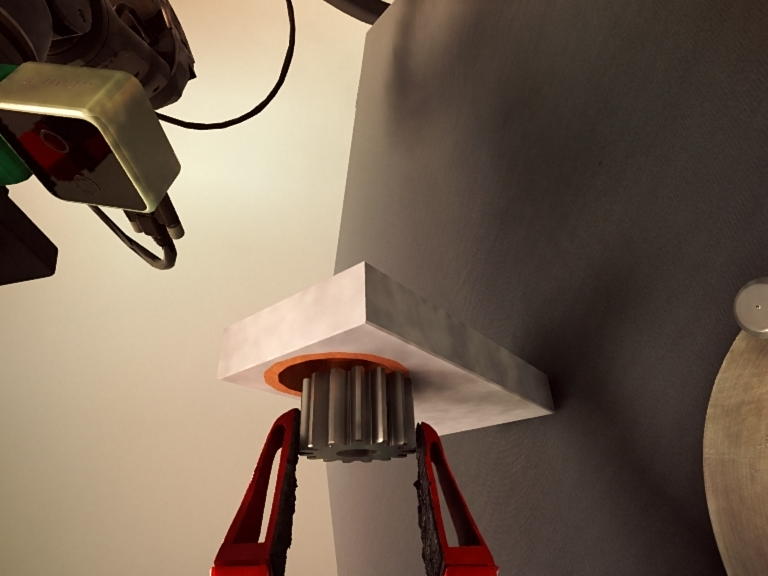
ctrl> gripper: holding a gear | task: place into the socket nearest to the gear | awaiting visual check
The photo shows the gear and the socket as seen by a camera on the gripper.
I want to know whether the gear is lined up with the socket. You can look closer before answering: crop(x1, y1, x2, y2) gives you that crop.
crop(280, 290, 520, 530)
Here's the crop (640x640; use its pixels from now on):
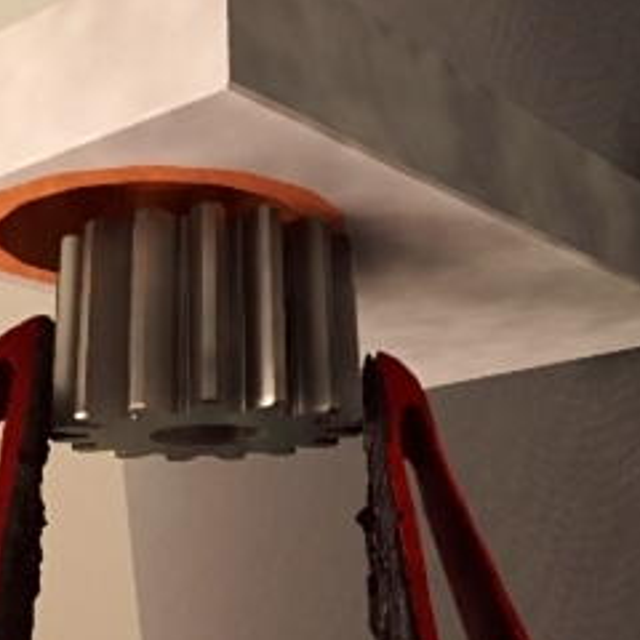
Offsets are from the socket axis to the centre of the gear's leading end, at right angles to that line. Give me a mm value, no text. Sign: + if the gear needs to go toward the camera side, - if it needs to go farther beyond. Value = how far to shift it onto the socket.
5.9
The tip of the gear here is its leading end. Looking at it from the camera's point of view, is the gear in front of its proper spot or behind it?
behind
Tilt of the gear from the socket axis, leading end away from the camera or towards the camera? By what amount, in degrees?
0.0°
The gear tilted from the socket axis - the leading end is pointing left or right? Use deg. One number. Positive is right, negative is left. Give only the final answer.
+0.6
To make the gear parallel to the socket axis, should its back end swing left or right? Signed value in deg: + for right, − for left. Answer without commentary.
+0.6
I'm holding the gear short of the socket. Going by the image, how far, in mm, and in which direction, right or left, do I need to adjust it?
7.4 mm, left
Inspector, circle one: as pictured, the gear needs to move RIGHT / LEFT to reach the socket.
Left
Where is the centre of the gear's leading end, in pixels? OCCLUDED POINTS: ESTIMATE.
(206, 251)
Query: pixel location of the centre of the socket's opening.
(154, 237)
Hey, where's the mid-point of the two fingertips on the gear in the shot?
(209, 325)
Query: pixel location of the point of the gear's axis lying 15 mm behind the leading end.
(206, 357)
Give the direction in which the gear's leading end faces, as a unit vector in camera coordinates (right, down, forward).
[-0.03, -0.87, 0.50]
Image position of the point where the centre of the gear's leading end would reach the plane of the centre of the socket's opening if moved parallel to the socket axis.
(206, 250)
